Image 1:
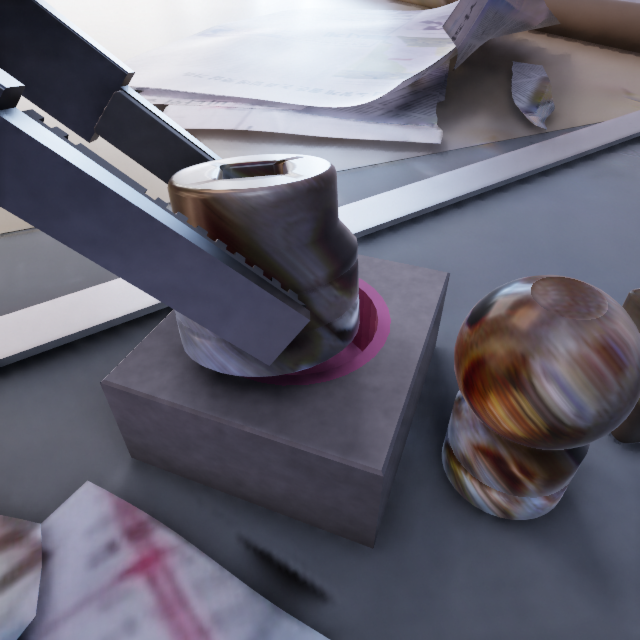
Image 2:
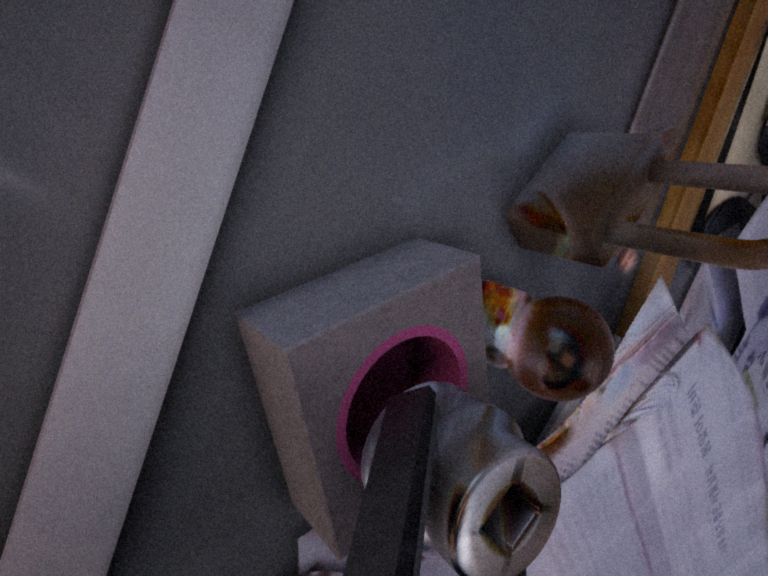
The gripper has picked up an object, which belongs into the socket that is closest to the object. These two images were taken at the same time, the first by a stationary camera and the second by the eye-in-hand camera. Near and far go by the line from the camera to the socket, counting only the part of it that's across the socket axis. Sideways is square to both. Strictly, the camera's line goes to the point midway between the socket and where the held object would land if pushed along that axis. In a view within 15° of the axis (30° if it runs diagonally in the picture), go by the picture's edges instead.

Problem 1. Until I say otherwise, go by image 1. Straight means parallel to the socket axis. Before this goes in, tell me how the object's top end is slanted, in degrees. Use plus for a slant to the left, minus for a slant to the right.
+2.2°
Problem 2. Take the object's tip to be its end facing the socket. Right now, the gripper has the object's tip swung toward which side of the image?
Right
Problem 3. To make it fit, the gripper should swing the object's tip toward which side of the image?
Left
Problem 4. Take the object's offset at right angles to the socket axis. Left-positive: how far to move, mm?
-6 mm
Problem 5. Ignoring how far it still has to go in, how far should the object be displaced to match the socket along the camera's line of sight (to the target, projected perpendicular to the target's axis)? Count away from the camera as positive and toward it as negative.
+11 mm
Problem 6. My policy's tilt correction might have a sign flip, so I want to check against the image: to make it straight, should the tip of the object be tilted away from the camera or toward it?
The tip should be tilted away from the camera.
